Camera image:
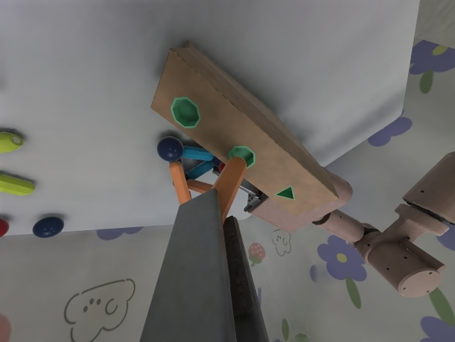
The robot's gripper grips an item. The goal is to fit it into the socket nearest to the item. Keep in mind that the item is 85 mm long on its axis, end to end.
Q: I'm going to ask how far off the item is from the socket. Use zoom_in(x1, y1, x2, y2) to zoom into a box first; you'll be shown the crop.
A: zoom_in(180, 120, 280, 220)
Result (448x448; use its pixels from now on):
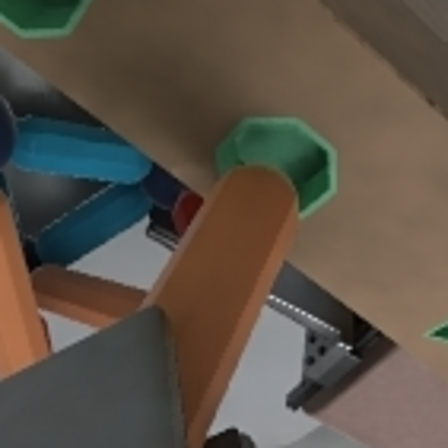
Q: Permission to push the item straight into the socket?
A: No. Swing the item's rear end 8° right and 5° closer to the camera, pivoting on its leading end. Shift the item 2.2 mm closer to the camera. Then guide it straight in.
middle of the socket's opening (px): (276, 170)
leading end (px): (266, 185)
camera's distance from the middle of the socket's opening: 13.7 cm
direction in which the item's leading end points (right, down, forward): [0.36, -0.64, 0.68]
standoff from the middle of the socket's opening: 2.7 mm
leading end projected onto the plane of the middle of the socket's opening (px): (268, 177)
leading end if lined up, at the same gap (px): (273, 177)
